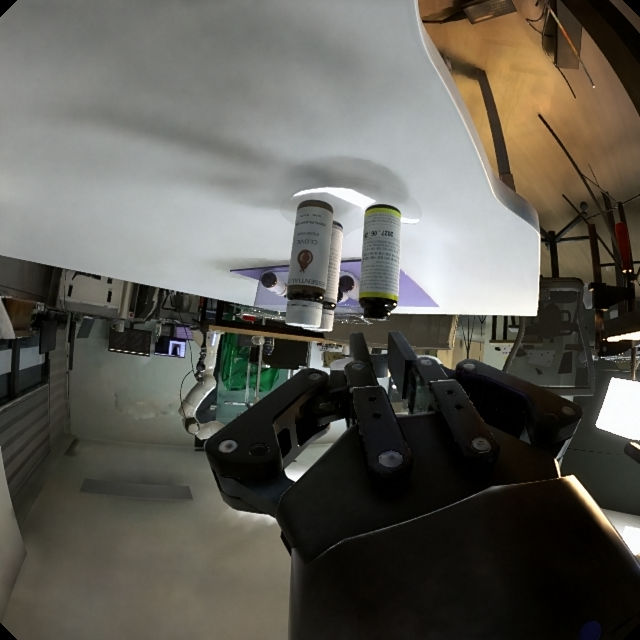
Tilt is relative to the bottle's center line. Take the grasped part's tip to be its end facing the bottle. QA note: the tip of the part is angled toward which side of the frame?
Left
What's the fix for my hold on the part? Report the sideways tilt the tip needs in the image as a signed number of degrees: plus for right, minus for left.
7°
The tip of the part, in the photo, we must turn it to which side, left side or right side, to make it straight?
right
